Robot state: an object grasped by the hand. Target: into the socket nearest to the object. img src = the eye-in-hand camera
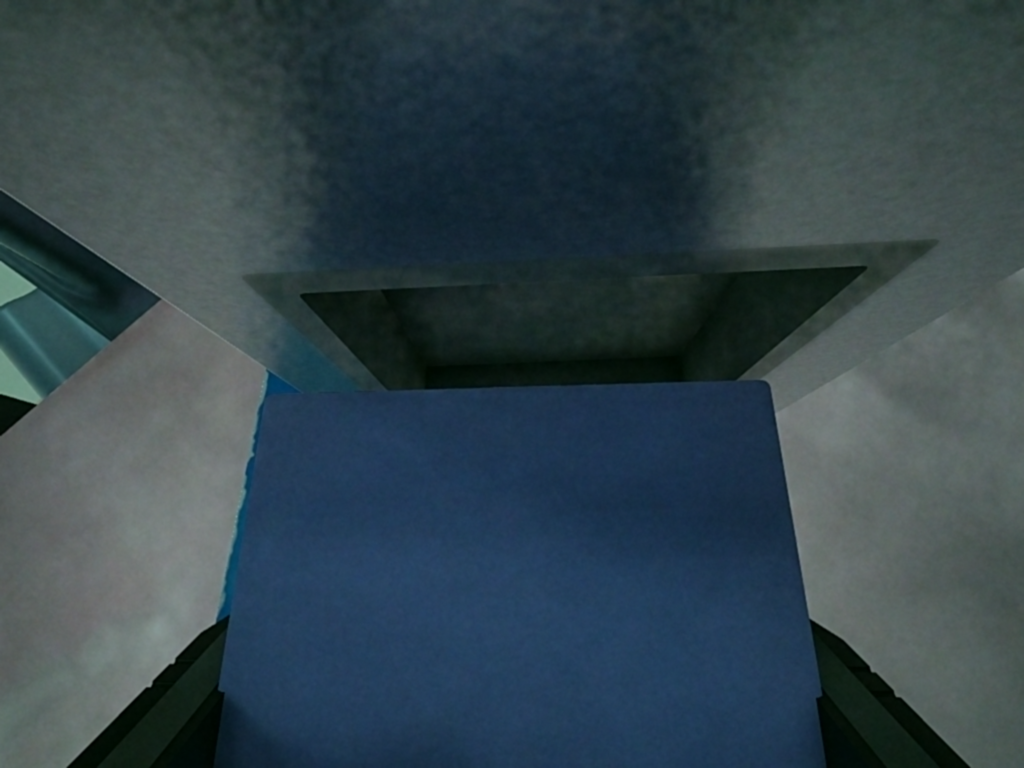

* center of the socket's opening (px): (563, 378)
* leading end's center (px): (517, 431)
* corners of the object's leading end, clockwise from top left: (262, 389), (771, 377), (642, 451), (393, 457)
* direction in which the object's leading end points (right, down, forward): [-0.02, -0.96, 0.28]
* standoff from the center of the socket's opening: 0.9 cm
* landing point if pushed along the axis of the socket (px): (516, 388)
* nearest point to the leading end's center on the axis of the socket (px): (565, 423)
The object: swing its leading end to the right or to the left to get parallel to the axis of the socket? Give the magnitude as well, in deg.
0°
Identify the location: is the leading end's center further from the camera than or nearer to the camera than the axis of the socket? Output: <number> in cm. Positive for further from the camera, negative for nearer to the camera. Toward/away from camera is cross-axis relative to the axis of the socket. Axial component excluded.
0.5
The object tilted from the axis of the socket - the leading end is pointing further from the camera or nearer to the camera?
nearer
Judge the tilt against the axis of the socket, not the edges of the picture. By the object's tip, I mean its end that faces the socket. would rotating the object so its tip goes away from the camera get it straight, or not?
yes
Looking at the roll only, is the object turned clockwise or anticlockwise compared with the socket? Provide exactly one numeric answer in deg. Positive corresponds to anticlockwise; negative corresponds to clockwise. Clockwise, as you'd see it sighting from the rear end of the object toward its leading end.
-2
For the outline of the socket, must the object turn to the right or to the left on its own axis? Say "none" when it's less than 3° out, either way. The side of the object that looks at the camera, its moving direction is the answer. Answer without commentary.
none
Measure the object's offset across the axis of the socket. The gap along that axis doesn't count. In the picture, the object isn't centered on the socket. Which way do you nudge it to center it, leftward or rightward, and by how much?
Rightward, 10 mm
